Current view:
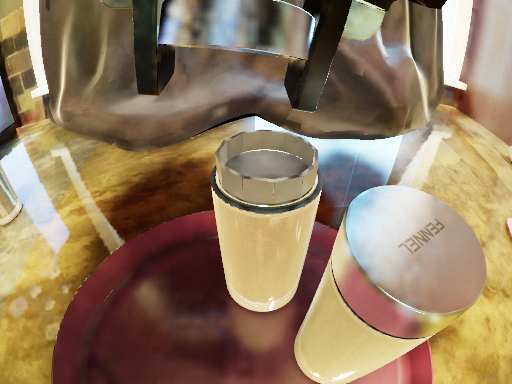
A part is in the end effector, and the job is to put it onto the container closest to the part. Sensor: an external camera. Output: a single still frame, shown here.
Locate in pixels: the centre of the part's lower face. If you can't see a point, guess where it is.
(233, 49)
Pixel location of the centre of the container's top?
(267, 150)
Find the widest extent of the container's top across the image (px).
104 px
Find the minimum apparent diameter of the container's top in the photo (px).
52 px
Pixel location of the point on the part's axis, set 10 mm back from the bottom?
(237, 17)
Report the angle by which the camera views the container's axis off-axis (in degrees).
61°
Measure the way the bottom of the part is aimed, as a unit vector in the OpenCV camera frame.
[-0.14, 0.85, 0.51]
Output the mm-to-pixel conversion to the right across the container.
2.8
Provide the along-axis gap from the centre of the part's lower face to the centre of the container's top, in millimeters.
36.1 mm
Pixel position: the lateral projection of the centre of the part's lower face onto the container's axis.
(270, 48)
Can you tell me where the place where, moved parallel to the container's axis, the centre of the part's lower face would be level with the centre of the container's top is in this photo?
(236, 154)
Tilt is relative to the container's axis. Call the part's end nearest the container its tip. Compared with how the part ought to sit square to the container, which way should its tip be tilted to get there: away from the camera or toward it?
Away from the camera
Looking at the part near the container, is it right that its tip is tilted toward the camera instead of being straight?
Yes
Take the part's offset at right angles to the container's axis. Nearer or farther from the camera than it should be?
nearer
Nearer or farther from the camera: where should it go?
farther
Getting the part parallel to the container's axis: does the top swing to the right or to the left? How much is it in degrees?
left, 8°
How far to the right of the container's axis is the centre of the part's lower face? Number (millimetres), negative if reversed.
-11.1
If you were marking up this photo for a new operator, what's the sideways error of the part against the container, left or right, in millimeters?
Left, 11.1 mm
